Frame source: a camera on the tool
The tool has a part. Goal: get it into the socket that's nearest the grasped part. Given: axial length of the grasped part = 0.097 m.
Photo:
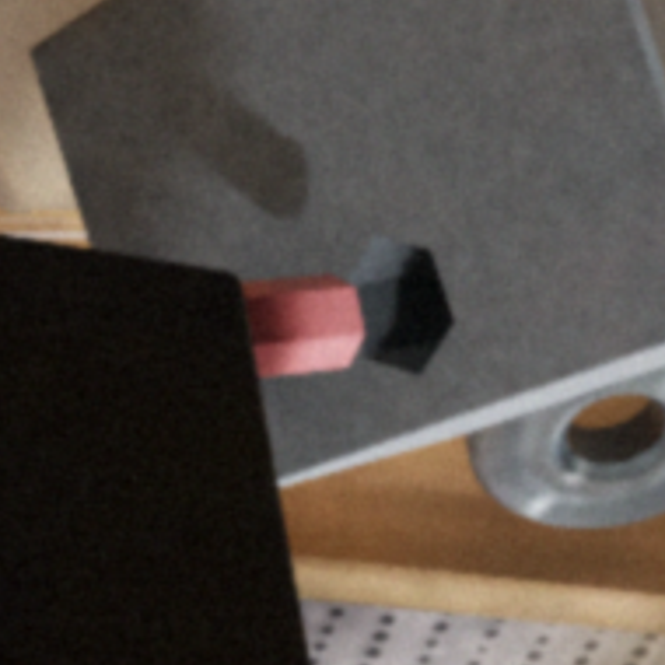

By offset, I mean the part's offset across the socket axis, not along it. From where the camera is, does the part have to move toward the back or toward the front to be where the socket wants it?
back
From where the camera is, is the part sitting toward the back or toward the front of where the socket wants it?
front
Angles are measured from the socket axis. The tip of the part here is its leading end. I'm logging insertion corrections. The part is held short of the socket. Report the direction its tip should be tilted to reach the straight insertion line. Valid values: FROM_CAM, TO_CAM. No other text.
FROM_CAM
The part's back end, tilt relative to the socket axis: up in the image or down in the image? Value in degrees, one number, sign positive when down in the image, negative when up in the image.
-6
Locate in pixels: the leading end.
(338, 320)
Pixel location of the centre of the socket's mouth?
(397, 305)
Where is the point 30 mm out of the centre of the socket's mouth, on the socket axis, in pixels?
(115, 371)
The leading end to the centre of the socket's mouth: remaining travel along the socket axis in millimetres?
10.9 mm
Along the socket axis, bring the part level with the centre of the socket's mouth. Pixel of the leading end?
(435, 297)
